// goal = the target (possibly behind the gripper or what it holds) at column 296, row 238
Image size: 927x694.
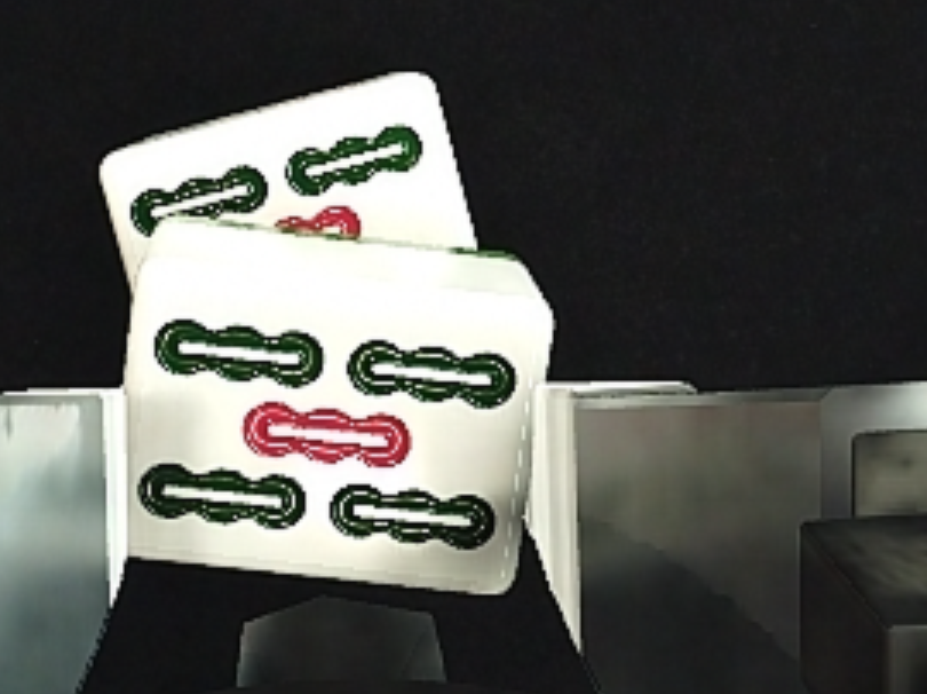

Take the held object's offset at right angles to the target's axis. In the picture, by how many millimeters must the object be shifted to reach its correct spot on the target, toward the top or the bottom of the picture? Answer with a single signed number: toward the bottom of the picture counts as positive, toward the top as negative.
-14 mm
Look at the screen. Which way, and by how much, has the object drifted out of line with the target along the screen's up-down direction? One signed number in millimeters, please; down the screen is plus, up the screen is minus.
+14 mm
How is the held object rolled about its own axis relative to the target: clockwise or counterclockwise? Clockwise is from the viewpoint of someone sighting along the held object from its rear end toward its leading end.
clockwise
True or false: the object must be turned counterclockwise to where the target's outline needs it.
True
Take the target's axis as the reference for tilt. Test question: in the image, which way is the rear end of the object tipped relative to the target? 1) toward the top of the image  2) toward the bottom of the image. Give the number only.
2
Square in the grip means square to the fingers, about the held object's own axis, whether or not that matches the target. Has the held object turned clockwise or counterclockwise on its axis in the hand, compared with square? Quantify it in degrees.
clockwise, 7°
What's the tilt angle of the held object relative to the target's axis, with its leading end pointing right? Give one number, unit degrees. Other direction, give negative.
-1
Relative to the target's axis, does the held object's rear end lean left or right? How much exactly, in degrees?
right, 1°
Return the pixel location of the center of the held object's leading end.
(325, 365)
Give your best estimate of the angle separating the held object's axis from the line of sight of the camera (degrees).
19°
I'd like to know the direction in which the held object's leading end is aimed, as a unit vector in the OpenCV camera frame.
[-0.02, -0.15, 0.99]
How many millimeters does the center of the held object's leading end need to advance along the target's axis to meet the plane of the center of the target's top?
Can't tell exactly from nearly end-on: probably 7 to 26 mm. A look from the side would settle it.
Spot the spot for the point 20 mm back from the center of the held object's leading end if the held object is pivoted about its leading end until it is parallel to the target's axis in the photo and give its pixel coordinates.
(326, 406)
